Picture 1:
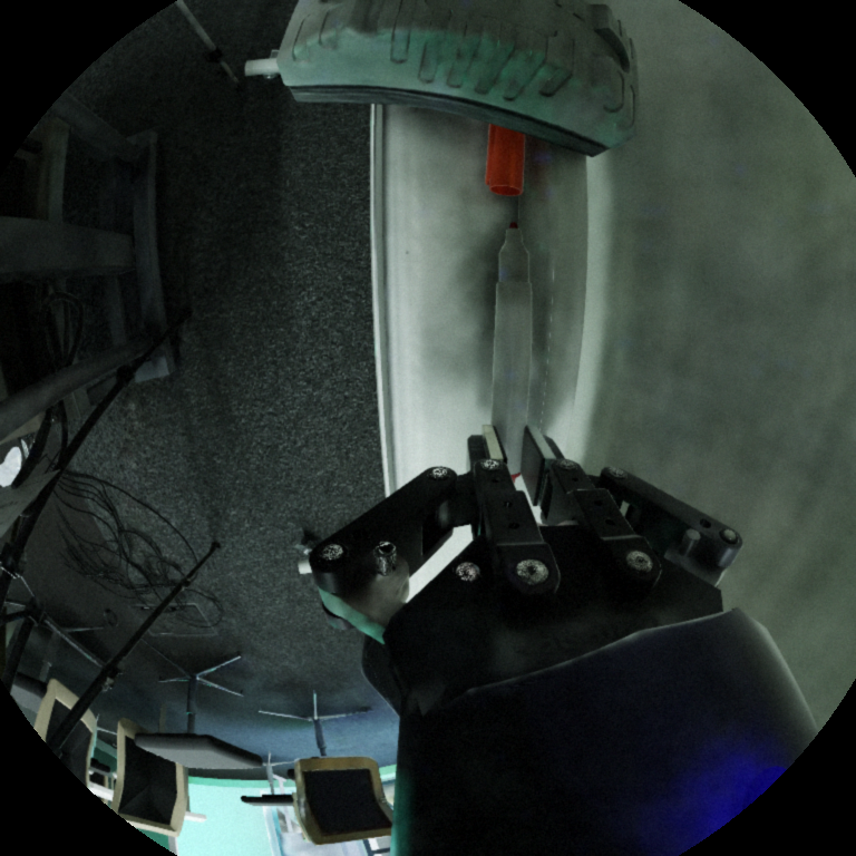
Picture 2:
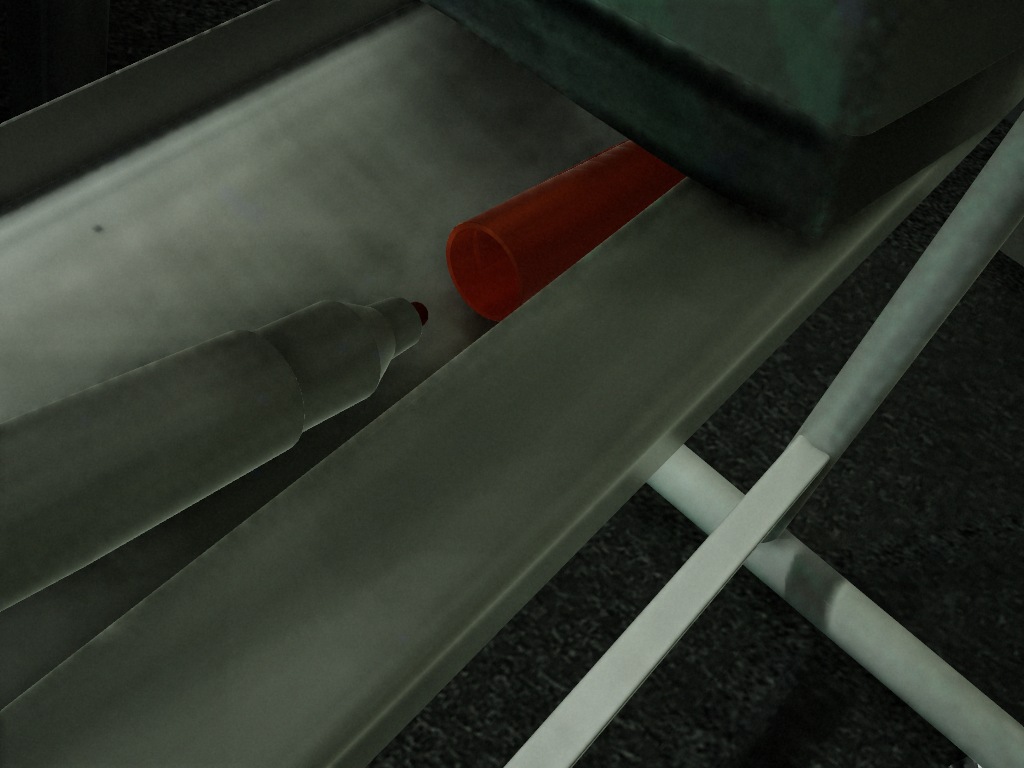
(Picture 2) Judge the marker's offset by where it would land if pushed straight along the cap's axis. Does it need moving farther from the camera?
Yes.

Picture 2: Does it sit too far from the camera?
No.

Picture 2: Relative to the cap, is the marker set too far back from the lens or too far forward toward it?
Too far forward toward the lens, 5.2 mm.

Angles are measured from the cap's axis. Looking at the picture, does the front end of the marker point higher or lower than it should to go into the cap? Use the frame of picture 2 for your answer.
lower

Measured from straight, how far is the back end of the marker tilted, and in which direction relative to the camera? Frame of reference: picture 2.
8°, toward the camera
